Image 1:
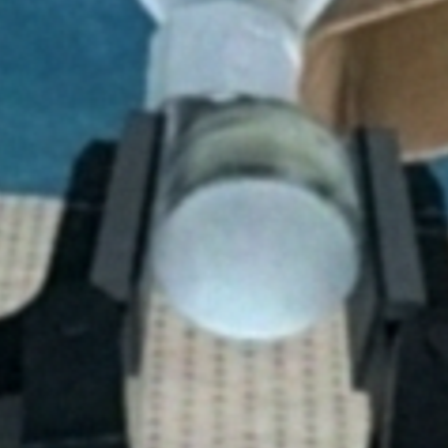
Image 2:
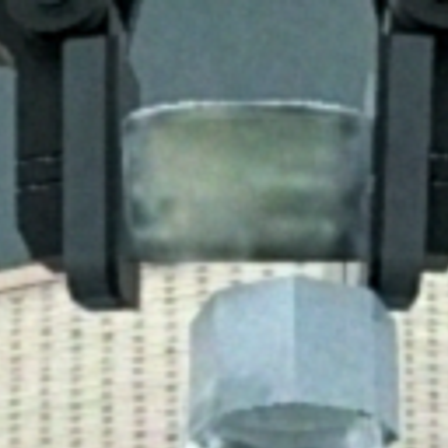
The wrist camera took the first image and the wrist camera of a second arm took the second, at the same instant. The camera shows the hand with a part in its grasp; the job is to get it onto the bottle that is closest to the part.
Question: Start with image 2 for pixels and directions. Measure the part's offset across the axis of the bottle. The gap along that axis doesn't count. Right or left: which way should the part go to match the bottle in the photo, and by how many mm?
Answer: Right, 5.8 mm

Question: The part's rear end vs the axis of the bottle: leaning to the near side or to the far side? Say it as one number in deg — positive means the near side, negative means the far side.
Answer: 33
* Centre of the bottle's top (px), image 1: (221, 128)
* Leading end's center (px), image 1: (254, 183)
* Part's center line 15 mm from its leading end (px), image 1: (255, 234)
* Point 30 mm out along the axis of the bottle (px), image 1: (215, 298)
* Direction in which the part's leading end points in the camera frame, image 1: [0.03, -0.42, 0.91]
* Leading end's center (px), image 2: (247, 256)
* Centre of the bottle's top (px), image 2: (293, 319)
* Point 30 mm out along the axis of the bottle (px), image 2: (289, 146)
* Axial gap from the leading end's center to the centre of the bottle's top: 1.02 cm
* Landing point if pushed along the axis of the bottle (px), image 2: (247, 318)
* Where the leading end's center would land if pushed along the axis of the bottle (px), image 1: (255, 129)
